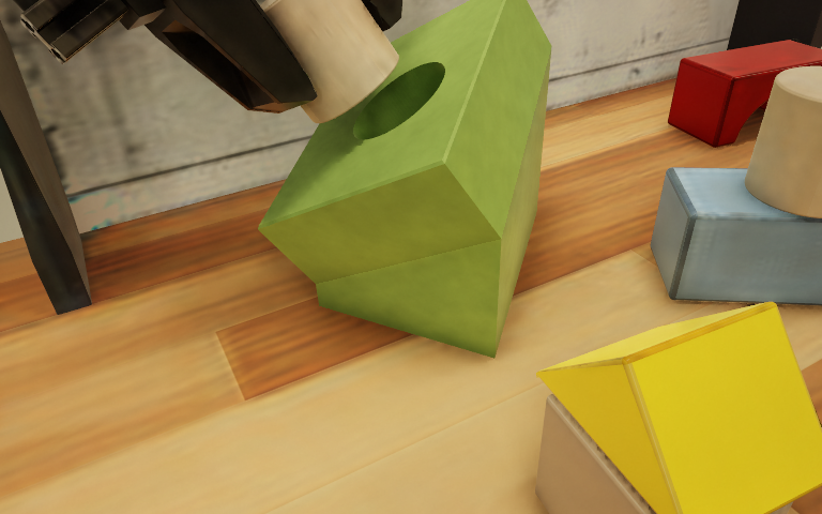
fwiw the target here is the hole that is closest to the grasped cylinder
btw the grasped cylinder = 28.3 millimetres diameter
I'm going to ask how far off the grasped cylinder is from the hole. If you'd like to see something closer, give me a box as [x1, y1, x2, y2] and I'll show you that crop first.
[200, 0, 470, 270]
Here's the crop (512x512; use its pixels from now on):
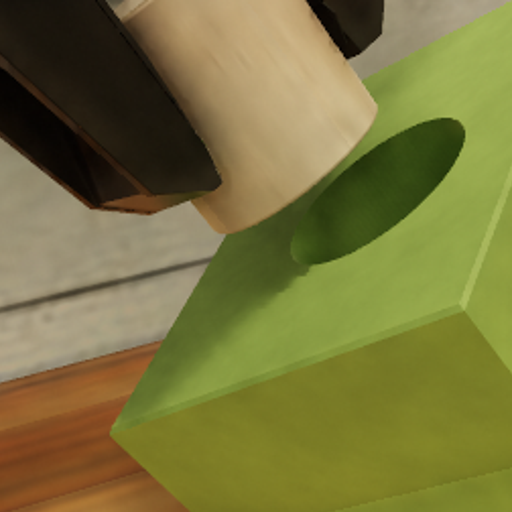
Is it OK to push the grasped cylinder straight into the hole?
No. Tilt the grasped cylinder's tail end 4° closer to the camera, pivoting on its leading end. Move the grasped cylinder 6.9 mm right and 5.4 mm closer to the camera. Then guide it straight in.
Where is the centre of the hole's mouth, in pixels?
(375, 190)
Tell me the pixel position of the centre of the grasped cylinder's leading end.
(295, 169)
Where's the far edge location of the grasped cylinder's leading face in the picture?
(283, 150)
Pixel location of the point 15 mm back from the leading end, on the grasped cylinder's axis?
(227, 77)
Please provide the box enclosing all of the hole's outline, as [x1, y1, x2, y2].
[291, 118, 465, 265]
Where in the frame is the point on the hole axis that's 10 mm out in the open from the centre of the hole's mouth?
(331, 132)
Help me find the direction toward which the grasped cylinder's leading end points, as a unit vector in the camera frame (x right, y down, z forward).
[0.56, 0.68, 0.47]
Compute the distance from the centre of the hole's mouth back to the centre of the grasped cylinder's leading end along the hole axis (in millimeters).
7.6
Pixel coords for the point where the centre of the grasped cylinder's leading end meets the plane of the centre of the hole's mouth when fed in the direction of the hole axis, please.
(328, 210)
